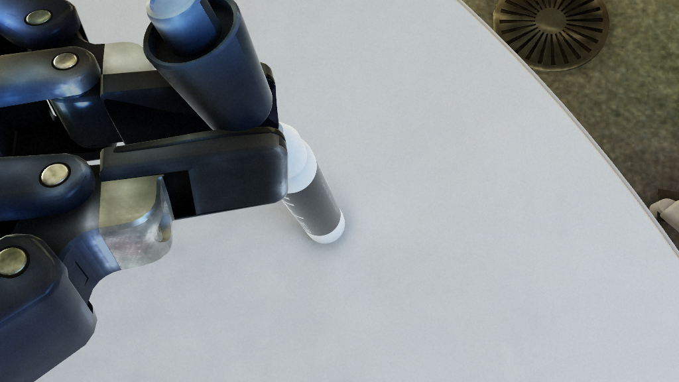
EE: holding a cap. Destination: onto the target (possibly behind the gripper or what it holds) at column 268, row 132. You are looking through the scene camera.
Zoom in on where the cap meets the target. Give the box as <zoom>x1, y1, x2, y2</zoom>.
<zoom>140, 10, 370, 240</zoom>
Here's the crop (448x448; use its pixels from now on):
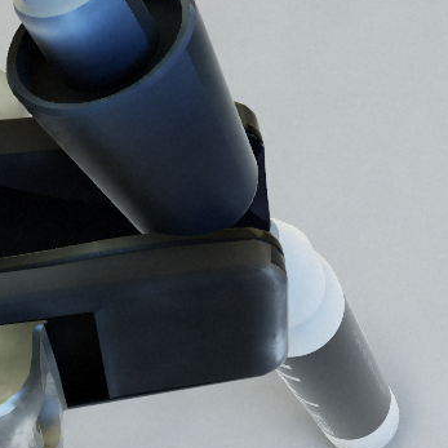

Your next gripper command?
Swing the cap's top 6 degrees right and 13 degrees toward the bottom of the picture, pivoting on its leading end. Move the cap 5.2 mm toward the top of the picture. Then guide it straight on.
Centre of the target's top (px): (250, 239)
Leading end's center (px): (195, 191)
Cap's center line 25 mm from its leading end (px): (91, 24)
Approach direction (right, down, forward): [0.11, 0.28, 0.95]

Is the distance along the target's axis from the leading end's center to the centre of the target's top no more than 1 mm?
No
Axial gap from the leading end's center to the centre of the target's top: 26.4 mm
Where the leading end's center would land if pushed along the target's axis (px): (251, 274)
